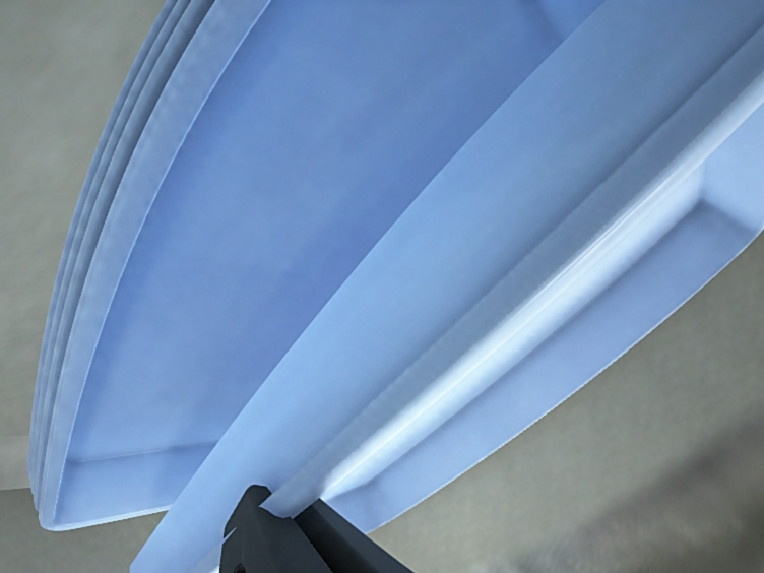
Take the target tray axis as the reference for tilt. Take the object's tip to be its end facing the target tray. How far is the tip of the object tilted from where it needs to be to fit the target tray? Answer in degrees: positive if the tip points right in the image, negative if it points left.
-3°
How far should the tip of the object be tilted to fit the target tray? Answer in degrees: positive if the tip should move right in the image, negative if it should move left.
+3°
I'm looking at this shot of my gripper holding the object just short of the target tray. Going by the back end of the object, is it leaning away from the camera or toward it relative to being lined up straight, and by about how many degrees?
Away from the camera, 2°
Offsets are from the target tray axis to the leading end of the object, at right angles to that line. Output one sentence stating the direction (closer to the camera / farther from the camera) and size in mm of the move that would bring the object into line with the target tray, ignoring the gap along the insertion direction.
Move it 6.8 mm closer to the camera.
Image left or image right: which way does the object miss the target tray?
Image right
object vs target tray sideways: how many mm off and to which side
18.4 mm, right
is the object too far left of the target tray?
no
